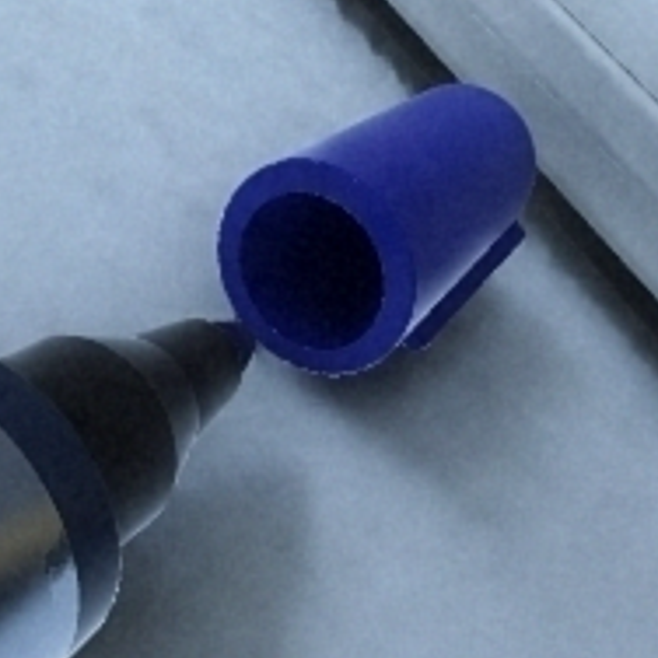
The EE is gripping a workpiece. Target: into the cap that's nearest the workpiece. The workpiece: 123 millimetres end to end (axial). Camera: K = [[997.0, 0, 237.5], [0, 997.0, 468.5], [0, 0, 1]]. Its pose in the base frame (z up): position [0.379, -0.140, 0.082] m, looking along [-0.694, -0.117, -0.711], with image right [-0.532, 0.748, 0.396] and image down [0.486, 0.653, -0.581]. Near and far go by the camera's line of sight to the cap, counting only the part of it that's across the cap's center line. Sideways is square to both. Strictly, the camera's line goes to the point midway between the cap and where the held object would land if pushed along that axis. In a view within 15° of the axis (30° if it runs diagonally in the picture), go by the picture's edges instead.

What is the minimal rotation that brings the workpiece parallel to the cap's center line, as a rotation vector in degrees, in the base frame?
[0, 8, 0]
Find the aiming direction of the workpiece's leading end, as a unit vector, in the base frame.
[-0.99, 0.00, -0.13]
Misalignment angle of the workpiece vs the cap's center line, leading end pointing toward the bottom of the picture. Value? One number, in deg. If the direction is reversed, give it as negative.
2
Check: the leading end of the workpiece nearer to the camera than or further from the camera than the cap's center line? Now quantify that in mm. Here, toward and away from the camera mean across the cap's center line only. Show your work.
Leading end at (246, 334), cap at (308, 273)
Gap along the axis ≈ 9.1 mm
Pushed straight in, it lands at (303, 291)
Its miss has a component of 14.5 px further from the camera
Scale that way ≈ 9.81 px/mm
Offset = 14.5 / 9.81 = 1.5 mm
Final answer: Further, 1.5 mm
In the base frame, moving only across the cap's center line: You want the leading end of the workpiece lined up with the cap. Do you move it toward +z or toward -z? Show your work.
Move toward the bottom of the picture ≈ -0.9 mm, along [0.00, 0.95, -0.31]
Move further from the camera ≈ -1.5 mm, along [0.00, -0.31, -0.95]
z: -0.9 × -0.31 + -1.5 × -0.95 = 1.7 mm
Final answer: +z
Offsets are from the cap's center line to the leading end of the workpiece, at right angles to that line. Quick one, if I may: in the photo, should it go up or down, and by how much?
Up, 0.9 mm
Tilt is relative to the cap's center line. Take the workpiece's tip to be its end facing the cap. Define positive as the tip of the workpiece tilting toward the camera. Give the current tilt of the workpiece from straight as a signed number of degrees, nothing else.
-7
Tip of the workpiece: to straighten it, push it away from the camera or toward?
Toward
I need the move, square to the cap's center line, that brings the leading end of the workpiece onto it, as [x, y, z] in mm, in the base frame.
[0.0, -0.4, 1.7]
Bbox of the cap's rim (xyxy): [239, 192, 384, 349]
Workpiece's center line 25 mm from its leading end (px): (44, 463)
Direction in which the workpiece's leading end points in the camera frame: [0.47, -0.40, 0.78]
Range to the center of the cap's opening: 8.4 cm
